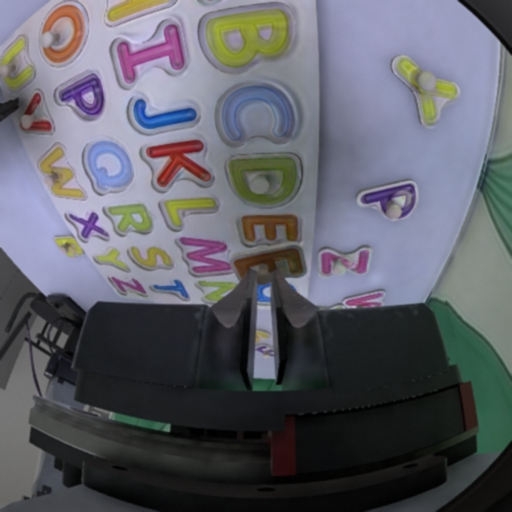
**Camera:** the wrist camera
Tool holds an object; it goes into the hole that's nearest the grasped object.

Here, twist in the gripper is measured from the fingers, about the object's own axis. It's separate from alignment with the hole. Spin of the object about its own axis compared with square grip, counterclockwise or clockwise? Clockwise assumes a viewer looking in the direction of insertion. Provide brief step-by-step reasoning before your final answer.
Across its leading end, its midline runs from [235, 270] to [304, 257]
Square in the fingers, that would run from [233, 264] to [305, 263]
So it's rolled about 15° counterclockwise
=> counterclockwise
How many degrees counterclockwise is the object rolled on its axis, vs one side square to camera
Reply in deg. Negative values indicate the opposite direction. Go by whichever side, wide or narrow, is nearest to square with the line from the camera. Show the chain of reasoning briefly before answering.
Across its leading end, its midline runs from [235, 270] to [304, 257]
Square to the camera, that would run from [233, 265] to [305, 262]
So it's rolled about 13° counterclockwise
=> 13
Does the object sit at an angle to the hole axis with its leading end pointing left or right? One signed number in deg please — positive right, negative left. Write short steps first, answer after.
Leading end at [269, 264]
10 mm back along its center line: [269, 276]
If it were straight, that would be at [268, 276]
The difference has a component of 1.7 px right
At about 1.68 px/mm, that's 1.7 / 1.68 = 1.0 mm
Its tail end leans asin(1.0 / 10) = 6° that way, so its leading end points left
=> -6
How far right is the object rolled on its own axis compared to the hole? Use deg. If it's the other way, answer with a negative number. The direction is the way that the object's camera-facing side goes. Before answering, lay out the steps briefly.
Across its leading end, its midline runs from [235, 270] to [304, 257]
Matched to the hole, that would run from [233, 267] to [305, 261]
So it's rolled about 9° left
=> -9
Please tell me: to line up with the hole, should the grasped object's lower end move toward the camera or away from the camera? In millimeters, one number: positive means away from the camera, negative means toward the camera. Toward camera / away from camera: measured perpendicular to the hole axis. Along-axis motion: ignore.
0.6
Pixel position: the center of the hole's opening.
[269, 231]
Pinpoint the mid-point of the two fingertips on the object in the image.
[262, 268]
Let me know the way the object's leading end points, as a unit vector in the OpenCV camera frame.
[0.01, -0.73, 0.69]
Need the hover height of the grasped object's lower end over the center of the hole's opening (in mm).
31.1 mm
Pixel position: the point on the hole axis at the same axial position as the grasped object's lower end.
[266, 264]
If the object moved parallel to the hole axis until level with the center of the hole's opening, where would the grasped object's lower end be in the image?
[272, 231]
